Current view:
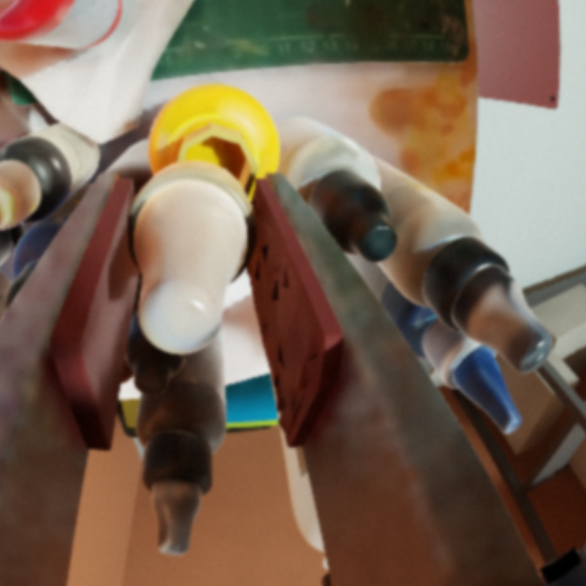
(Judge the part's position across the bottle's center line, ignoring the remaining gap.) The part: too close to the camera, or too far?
Too far
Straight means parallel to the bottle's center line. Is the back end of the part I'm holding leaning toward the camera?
Yes.
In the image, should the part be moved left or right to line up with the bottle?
Right
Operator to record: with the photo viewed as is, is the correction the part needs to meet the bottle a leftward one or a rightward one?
Rightward
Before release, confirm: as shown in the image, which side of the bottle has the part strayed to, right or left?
Left
